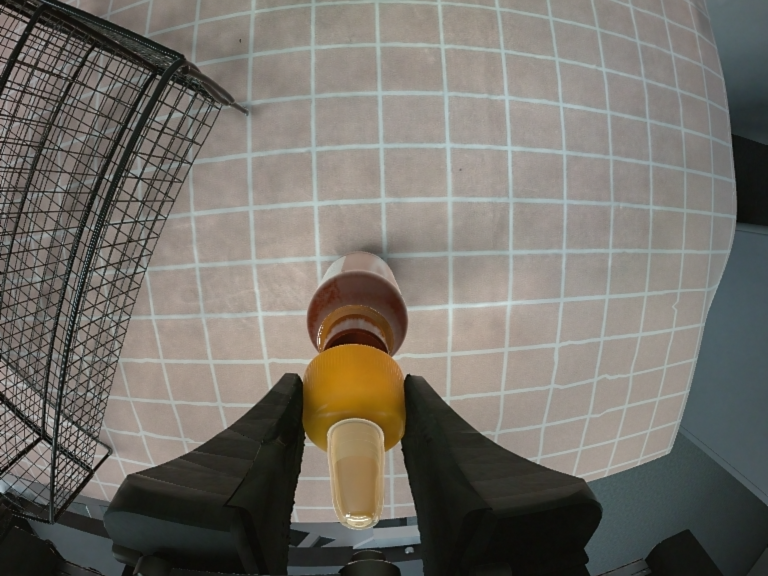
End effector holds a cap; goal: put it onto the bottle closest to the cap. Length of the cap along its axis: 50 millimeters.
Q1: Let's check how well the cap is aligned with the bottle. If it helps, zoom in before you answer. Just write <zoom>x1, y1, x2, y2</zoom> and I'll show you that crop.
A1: <zoom>170, 220, 490, 540</zoom>
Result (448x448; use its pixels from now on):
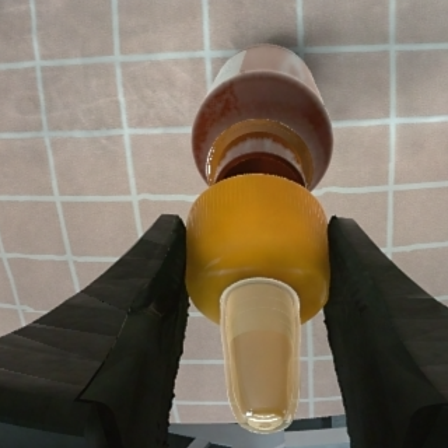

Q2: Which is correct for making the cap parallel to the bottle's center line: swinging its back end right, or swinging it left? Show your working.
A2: Leading end at x=257, y=228
30 mm back along its center line: x=257, y=335
If it were straight, that would be at x=254, y=303
The difference has a component of 4.7 px right
At about 5.51 px/mm, that's 4.7 / 5.51 = 0.9 mm
Its back end leans asin(0.9 / 30) = 2° that way, so its leading end points left
Final answer: left

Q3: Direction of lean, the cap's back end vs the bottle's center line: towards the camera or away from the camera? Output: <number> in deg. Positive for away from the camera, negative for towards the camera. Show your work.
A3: If it were straight, the cap would be seen about 27° from end-on
It's seen about 43° from end-on
Its back end leans 43 - 27 = 16° away from the camera, so its leading end points towards the camera
Final answer: 16

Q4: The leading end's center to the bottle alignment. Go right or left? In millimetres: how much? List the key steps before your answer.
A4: Leading end at x=257, y=228, bottle at x=259, y=196
Gap along the axis ≈ 18.6 mm
Pushed straight on, it lands at x=258, y=196
Its miss has a component of 1.3 px left
Scale that way ≈ 3.84 px/mm
Offset = 1.3 / 3.84 = 0.3 mm
Final answer: right, 0.3 mm

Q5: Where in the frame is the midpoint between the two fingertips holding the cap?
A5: x=257, y=250

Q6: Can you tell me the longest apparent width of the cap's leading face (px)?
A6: 140 px

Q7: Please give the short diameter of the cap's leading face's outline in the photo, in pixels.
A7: 103 px

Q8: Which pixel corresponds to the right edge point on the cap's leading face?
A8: x=327, y=229

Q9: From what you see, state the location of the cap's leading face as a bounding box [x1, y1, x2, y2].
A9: [186, 172, 327, 275]

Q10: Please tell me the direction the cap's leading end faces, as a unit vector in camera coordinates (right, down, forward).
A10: [-0.06, -0.47, 0.88]

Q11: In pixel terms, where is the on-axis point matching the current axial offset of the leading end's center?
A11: x=258, y=228
